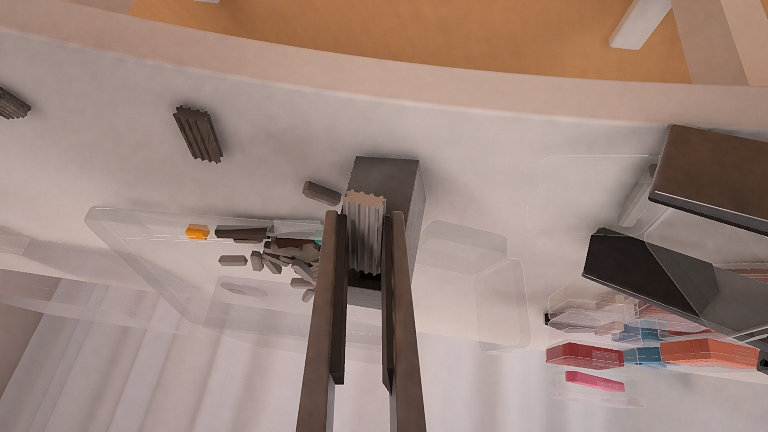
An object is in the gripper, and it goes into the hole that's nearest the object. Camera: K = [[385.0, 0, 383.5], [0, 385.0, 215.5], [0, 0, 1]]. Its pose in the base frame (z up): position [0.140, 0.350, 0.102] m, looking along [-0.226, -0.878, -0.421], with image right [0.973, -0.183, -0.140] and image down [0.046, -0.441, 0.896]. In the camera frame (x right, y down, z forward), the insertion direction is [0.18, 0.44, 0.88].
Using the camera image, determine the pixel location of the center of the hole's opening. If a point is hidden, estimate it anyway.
[366, 267]
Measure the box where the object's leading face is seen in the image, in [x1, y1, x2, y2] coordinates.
[344, 255, 382, 276]
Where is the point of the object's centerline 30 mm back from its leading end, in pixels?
[364, 211]
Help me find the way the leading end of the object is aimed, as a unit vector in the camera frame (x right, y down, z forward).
[-0.04, 0.72, 0.69]
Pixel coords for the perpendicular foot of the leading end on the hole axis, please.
[364, 264]
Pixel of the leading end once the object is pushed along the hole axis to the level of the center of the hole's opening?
[365, 268]
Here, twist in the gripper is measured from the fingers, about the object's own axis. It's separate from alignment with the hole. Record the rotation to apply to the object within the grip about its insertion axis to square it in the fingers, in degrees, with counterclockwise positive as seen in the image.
+17°
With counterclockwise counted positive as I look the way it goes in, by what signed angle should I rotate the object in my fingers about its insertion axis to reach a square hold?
17°
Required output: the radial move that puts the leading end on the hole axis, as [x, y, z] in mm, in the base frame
[0.1, 0.0, -0.5]
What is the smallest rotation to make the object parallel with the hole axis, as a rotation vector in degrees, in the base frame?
[21, 0, 10]
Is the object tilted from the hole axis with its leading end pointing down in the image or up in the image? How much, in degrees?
Down, 20°
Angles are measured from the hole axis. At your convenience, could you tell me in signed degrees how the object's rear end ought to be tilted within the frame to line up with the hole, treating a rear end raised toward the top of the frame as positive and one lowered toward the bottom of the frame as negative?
-20°
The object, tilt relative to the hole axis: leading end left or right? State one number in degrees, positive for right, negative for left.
-12
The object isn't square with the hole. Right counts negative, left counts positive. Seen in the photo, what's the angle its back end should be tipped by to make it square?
12°
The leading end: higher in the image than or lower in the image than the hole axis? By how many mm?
Lower, 0.5 mm
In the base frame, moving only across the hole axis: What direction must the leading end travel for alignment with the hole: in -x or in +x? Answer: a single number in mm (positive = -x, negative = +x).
-0.1
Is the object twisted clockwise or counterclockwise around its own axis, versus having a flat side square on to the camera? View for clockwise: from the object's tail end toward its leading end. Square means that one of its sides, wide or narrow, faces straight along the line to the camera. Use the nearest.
Clockwise
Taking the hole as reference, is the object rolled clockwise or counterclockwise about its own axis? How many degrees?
Clockwise, 2°
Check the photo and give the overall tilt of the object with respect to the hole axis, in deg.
24°
